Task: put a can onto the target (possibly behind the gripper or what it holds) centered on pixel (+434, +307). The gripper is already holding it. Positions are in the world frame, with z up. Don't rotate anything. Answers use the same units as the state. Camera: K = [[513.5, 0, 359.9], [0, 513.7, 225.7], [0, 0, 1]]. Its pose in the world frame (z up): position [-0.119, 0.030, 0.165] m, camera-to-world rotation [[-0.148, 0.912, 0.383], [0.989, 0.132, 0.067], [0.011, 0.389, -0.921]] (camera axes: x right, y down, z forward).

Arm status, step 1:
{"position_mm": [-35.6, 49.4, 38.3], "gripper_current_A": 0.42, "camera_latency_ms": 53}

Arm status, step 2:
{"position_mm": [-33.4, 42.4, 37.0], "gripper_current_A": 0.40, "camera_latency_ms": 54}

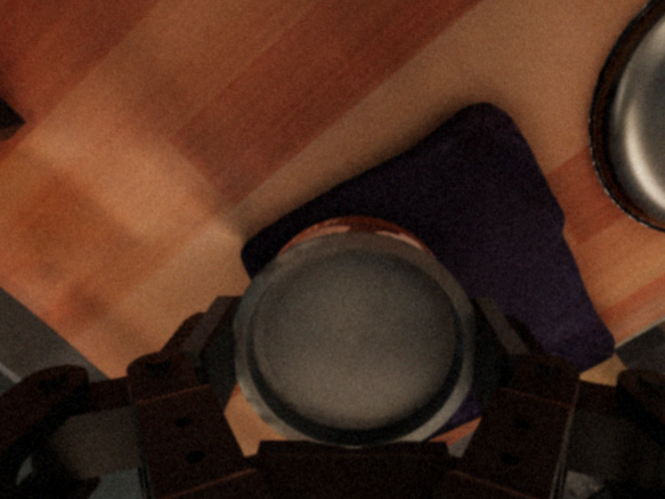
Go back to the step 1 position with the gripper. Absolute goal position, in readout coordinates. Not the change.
[-35.6, 49.4, 38.3]
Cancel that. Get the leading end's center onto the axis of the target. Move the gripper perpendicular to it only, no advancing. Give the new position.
[-31.6, 70.4, 37.0]
